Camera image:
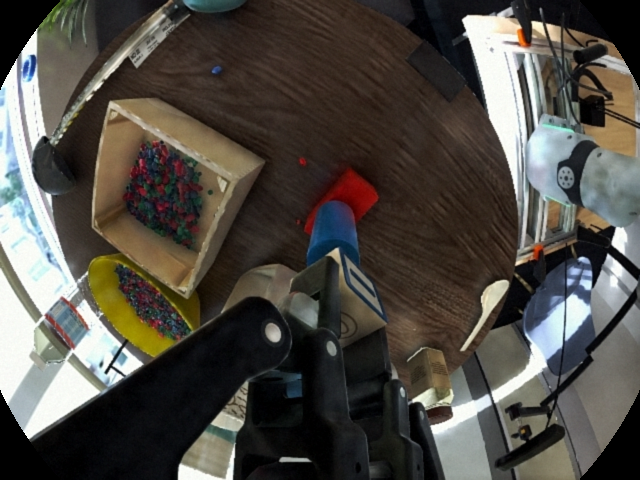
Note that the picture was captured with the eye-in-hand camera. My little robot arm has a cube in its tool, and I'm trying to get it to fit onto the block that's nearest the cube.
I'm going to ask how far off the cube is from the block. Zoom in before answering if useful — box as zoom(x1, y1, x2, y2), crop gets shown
zoom(290, 230, 410, 350)
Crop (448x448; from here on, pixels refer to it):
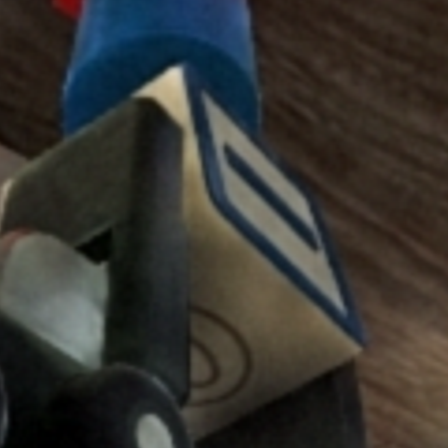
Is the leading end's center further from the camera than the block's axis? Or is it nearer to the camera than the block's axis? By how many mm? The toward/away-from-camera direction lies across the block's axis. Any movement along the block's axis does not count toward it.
further, 0.5 mm
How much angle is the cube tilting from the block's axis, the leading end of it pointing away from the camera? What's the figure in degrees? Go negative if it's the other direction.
+1
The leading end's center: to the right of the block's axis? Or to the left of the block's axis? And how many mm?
right, 0.3 mm
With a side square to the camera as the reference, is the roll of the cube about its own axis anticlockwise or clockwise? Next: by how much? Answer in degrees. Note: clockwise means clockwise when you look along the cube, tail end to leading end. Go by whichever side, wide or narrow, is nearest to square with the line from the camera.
anticlockwise, 33 degrees
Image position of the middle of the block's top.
(160, 124)
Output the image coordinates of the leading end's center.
(159, 193)
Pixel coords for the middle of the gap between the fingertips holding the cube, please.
(185, 231)
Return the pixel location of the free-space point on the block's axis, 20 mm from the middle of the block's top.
(156, 212)
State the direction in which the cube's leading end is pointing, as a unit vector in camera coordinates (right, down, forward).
[-0.02, -0.47, 0.88]
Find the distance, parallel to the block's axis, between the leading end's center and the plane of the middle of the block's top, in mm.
15.4 mm
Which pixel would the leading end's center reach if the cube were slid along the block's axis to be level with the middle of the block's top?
(162, 127)
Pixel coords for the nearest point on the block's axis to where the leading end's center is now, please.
(157, 189)
